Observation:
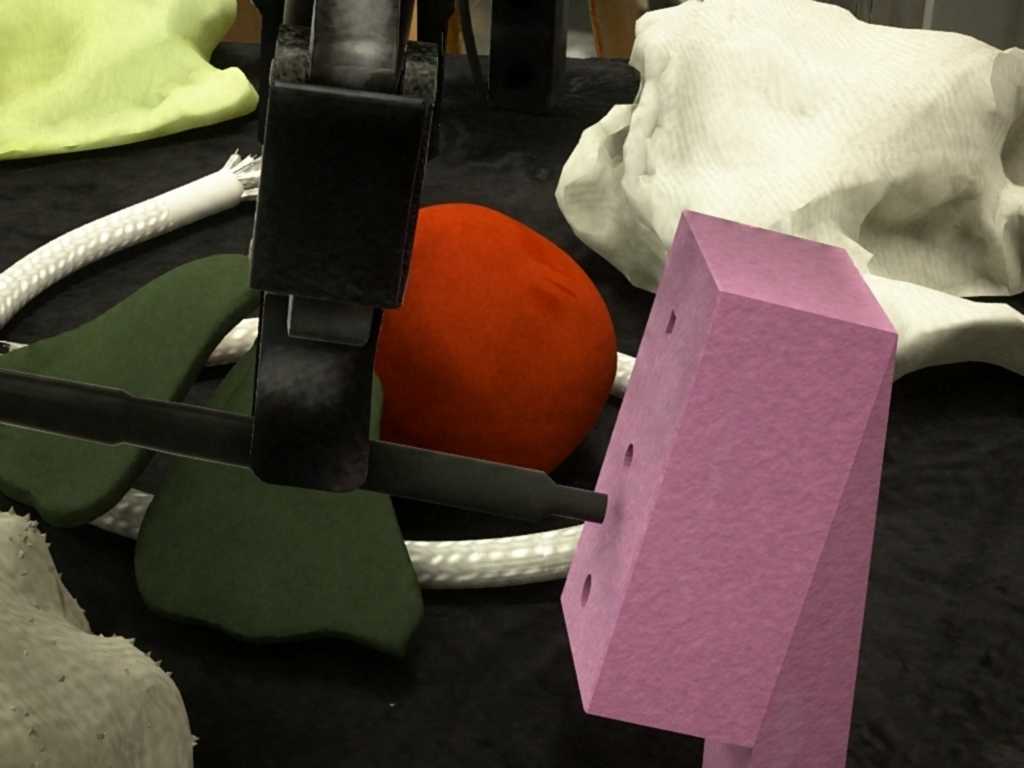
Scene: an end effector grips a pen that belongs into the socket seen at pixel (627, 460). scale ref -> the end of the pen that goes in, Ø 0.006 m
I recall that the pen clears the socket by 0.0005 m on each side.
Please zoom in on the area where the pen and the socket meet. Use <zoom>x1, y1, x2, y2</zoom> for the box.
<zoom>450, 380, 710, 640</zoom>
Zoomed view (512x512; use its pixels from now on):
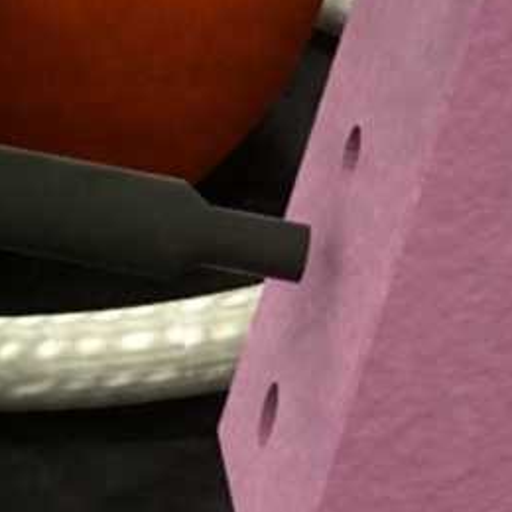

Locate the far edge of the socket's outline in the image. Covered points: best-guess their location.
(342, 157)

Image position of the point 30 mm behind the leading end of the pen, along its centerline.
(8, 198)

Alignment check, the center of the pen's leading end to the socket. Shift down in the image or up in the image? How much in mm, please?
Up, 10 mm

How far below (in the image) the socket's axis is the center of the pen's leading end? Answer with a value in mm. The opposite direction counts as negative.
10

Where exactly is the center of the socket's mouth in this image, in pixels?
(349, 159)

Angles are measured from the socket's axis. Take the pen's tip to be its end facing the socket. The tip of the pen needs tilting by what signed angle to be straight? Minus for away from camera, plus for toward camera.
-4°

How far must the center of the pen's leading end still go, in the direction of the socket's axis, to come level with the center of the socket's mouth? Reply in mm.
3 mm

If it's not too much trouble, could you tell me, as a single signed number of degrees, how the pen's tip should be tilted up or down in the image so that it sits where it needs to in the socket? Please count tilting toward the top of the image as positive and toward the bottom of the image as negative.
-2°

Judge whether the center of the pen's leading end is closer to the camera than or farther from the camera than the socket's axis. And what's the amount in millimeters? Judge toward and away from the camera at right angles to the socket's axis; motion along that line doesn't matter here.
Closer, 1 mm

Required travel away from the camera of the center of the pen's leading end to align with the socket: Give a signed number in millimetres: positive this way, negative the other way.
1

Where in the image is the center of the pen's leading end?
(303, 254)

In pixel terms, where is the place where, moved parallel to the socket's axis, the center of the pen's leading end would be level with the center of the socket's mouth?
(329, 259)
